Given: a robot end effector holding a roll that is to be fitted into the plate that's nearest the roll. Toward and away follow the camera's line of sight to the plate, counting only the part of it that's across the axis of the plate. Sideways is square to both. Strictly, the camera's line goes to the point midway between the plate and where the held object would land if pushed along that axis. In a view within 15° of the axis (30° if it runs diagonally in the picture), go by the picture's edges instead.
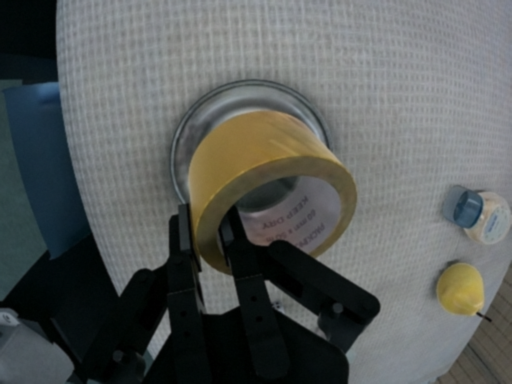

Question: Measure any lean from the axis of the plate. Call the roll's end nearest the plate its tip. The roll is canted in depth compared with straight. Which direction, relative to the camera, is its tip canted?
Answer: Toward the camera
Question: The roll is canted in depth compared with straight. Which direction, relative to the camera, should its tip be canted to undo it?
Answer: Away from the camera
